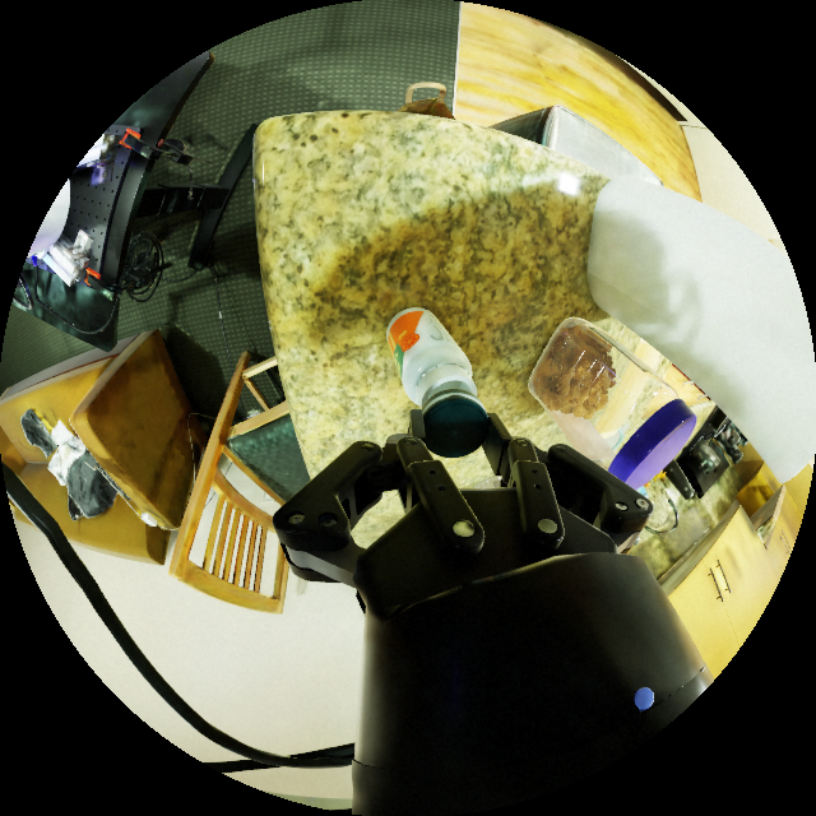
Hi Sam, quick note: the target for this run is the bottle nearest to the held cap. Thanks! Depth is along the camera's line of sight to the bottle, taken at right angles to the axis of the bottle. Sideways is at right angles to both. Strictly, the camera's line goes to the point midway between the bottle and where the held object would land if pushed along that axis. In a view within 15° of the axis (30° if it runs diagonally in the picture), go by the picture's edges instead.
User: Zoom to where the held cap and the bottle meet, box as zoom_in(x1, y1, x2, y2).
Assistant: zoom_in(390, 320, 520, 450)
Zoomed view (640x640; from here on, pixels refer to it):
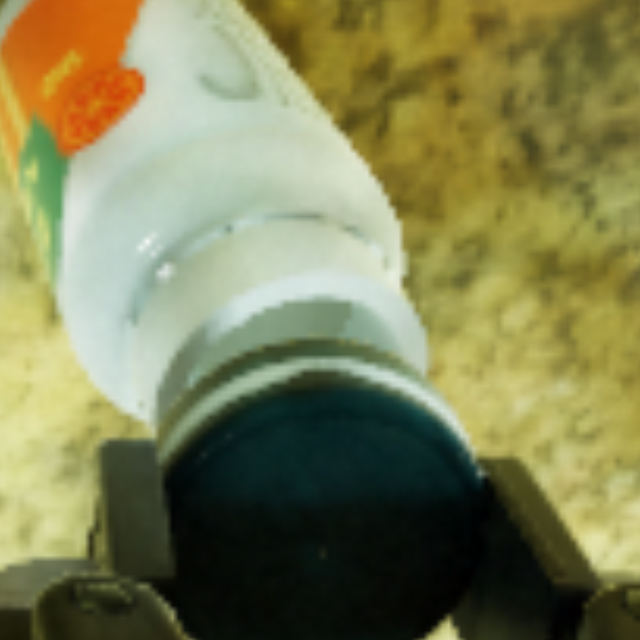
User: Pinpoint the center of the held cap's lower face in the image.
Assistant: x=306, y=484
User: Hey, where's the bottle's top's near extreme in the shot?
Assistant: x=245, y=293
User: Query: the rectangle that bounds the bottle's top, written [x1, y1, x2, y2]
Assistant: [154, 274, 428, 502]
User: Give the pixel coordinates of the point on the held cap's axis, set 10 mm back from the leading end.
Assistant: x=317, y=530
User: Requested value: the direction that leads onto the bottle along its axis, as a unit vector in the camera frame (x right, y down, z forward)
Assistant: [-0.21, -0.64, 0.74]
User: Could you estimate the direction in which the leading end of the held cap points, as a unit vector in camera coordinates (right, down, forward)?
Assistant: [0.01, -0.50, 0.87]
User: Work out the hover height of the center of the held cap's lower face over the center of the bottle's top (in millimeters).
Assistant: 16
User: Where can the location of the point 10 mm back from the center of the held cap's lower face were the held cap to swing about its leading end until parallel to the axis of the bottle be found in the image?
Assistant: x=333, y=541
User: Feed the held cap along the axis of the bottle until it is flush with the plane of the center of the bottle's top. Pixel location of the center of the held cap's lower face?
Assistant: x=267, y=403
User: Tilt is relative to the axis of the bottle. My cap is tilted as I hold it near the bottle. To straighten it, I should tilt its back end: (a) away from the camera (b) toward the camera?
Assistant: a
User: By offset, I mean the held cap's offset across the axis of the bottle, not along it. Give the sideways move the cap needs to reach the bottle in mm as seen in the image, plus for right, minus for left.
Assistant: +4 mm
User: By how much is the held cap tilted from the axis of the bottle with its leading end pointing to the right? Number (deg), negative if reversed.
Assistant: 6
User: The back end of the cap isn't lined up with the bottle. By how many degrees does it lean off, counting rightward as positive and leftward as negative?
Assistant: -6°
